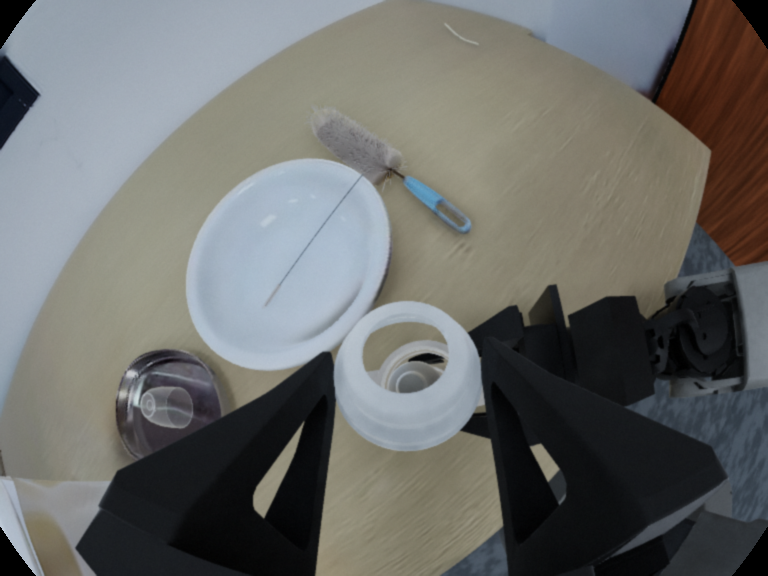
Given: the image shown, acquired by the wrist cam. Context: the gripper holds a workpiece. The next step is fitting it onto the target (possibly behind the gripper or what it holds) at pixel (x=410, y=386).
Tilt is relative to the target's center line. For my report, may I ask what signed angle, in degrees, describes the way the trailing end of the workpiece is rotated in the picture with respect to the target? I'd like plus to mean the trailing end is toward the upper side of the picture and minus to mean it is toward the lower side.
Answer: +16°
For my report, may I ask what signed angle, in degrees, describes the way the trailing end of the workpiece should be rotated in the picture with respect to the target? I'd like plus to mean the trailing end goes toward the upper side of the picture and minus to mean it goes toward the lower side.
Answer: -16°
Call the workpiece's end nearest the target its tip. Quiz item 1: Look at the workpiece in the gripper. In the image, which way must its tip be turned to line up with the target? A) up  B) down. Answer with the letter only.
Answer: A
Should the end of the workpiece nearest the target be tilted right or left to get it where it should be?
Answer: right
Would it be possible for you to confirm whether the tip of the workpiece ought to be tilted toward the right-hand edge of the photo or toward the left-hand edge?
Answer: It ought to be tilted toward the right-hand edge.
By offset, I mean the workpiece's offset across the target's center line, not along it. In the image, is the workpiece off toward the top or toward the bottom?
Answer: Top
